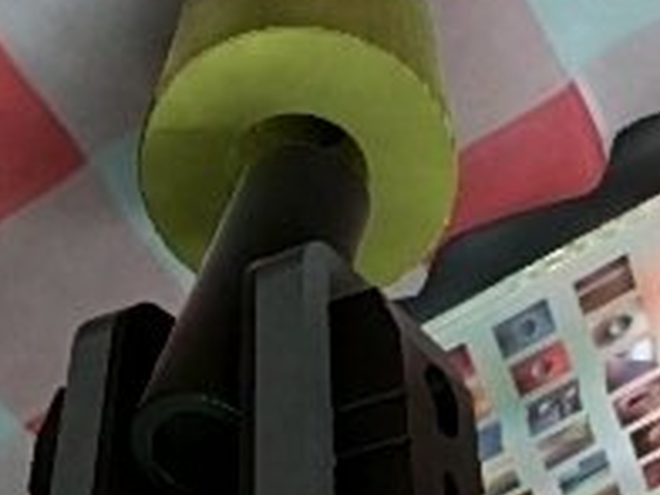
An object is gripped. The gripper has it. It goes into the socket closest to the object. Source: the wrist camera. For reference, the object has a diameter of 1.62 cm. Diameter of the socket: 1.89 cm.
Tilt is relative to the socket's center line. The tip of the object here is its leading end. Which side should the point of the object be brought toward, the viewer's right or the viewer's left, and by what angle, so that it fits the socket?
The viewer's left, 10°

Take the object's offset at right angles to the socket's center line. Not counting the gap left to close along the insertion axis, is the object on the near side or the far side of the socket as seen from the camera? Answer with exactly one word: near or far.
near

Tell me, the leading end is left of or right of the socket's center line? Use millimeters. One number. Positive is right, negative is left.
1.3

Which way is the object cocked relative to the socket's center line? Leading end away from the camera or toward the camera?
toward

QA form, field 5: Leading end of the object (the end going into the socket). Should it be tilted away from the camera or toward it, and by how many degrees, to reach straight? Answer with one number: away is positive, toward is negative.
3°
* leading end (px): [305, 200]
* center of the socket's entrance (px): [296, 178]
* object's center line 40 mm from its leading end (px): [212, 427]
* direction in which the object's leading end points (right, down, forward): [0.25, -0.45, 0.86]
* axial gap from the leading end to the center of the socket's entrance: 12.8 mm
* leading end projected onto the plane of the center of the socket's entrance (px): [308, 151]
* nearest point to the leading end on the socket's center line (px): [292, 228]
